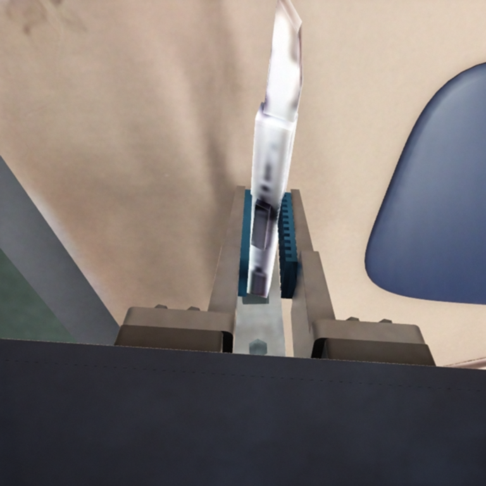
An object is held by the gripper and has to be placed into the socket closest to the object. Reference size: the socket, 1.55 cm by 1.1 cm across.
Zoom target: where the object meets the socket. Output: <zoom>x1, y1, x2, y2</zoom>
<zoom>220, 230, 320, 330</zoom>
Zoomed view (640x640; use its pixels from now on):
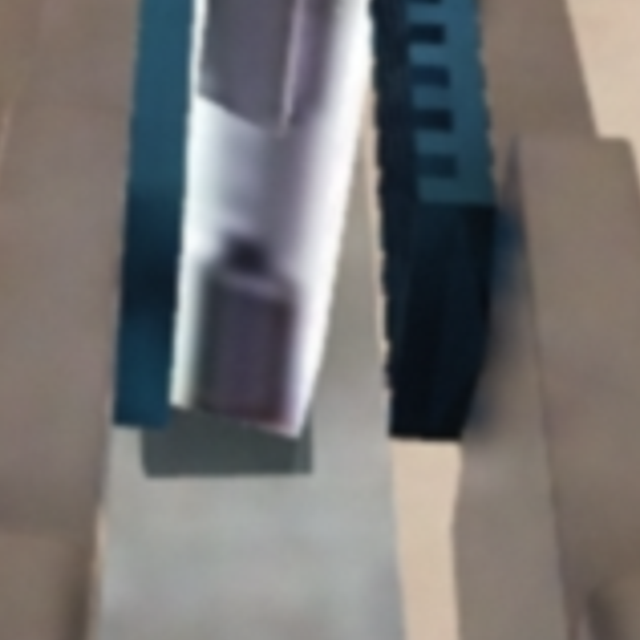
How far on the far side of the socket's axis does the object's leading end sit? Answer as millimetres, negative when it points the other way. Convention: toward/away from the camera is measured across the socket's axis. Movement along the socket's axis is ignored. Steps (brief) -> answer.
Leading end at [235, 381], socket at [225, 421]
Gap along the axis ≈ 6.8 mm
Pushed straight in, it lands at [231, 417]
Its miss has a component of 4.0 px further from the camera
Scale that way ≈ 9.87 px/mm
Offset = 4.0 / 9.87 = 0.4 mm
So: +0.4
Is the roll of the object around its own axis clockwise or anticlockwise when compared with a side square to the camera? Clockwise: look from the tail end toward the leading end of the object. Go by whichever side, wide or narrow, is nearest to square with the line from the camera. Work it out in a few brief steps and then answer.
Across its leading end, its midline runs from [162, 362] to [308, 401]
Square to the camera, that would run from [160, 371] to [310, 392]
So it's rolled about 8° clockwise
So: Clockwise
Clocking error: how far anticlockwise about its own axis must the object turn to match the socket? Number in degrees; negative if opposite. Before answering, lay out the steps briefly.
Across its leading end, its midline runs from [162, 362] to [308, 401]
Matched to the socket, that would run from [159, 382] to [310, 381]
So it's rolled about 17° clockwise
So: +17
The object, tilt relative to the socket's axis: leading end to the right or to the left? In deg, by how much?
Left, 1°
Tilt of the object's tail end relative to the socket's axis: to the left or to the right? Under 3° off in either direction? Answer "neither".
neither
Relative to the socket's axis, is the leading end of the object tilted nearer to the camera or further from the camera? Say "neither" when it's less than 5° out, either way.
neither
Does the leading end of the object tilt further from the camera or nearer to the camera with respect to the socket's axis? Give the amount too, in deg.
Further, 1°
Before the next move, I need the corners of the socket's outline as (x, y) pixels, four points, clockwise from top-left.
[138, 368], [307, 365], [314, 475], [141, 478]
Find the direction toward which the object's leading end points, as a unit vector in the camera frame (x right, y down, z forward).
[-0.03, 0.55, 0.83]
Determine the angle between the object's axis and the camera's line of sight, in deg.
28°
